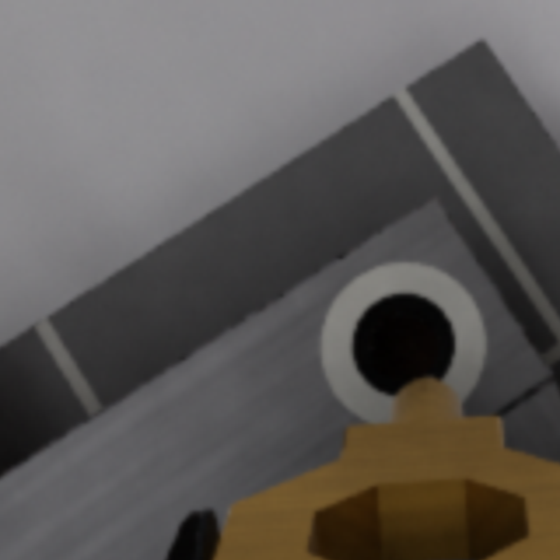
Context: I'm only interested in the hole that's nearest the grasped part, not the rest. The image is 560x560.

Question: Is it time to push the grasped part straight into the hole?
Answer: Not yet. Tilt the grasped part's tail end 20 deg toward the top of the picture, pivoting on its leading end. Move the grasped part 0.22 cm to the left and 0.48 cm toward the top of the picture. Then push it straight in.
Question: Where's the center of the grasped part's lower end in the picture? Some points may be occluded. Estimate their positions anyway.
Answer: [427, 397]
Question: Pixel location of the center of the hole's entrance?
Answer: [403, 345]
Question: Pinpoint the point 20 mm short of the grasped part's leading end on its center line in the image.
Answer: [424, 490]
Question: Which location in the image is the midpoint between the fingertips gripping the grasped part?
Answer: [423, 515]
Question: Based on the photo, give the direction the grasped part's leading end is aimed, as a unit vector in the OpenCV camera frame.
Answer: [-0.07, -0.14, 0.99]
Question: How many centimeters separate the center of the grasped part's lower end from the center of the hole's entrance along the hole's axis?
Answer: Unclear when looking along the axis: about 0.00 to 1.40 cm. A look from the side would settle it.
